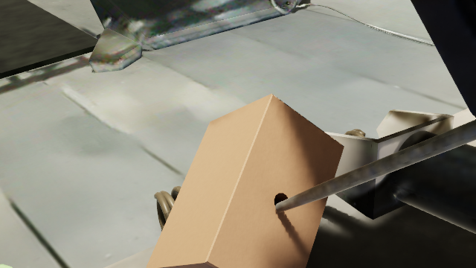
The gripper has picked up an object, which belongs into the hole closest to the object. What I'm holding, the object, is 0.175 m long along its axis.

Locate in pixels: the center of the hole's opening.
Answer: [281, 202]
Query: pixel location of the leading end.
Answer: [279, 207]
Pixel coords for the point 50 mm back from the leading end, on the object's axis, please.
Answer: [395, 162]
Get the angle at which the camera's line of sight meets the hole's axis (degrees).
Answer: 38 deg
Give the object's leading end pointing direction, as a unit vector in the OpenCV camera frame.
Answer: [-0.54, 0.32, 0.78]
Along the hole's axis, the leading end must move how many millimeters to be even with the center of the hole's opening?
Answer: 1.0 mm
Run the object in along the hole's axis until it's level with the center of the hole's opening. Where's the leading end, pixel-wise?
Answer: [277, 208]
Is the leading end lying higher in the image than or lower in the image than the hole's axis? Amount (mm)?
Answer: Lower, 1.6 mm
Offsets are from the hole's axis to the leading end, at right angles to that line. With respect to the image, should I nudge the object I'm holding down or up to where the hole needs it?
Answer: up
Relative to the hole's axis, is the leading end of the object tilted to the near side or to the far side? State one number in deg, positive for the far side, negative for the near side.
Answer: -2
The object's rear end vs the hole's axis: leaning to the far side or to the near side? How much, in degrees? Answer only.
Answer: Far side, 2 deg
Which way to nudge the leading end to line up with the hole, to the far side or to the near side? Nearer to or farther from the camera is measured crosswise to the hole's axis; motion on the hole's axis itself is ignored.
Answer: Far side
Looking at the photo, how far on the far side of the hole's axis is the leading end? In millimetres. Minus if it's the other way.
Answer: -2.3
